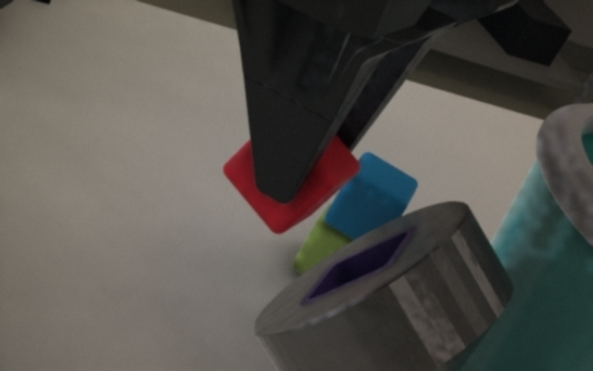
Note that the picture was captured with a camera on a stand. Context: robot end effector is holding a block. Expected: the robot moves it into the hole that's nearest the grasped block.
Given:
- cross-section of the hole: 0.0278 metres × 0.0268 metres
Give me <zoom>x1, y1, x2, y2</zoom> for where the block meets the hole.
<zoom>200, 120, 450, 370</zoom>
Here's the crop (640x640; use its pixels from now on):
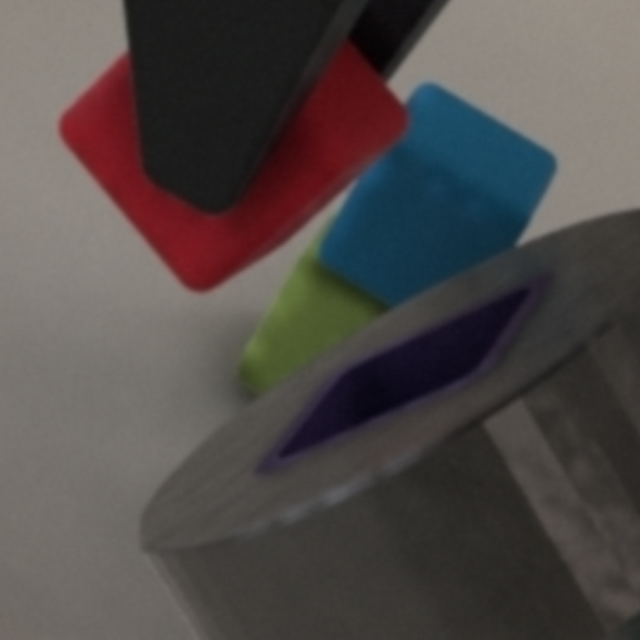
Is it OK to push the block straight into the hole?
No. Tilt the block's rear end 9.3 degrees to the right and 13.1 degrees nearer to the camera, pivoting on its leading end. Then slide it straight in.
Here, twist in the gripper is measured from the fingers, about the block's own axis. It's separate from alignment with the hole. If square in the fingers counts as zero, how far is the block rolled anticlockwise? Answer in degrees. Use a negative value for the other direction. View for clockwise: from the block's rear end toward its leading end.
1.2
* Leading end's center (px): [309, 212]
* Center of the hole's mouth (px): [405, 371]
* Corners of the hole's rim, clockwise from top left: [345, 369], [536, 282], [473, 374], [270, 464]
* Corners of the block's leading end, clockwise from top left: [193, 305], [344, 168], [422, 121], [278, 251]
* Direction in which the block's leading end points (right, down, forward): [0.64, 0.76, -0.10]
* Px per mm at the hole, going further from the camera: 1.9
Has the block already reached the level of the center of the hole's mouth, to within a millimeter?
No
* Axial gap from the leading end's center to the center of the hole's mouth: 21.6 mm
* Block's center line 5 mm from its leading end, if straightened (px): [287, 175]
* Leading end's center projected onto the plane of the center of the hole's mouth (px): [404, 371]
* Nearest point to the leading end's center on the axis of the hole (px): [310, 212]
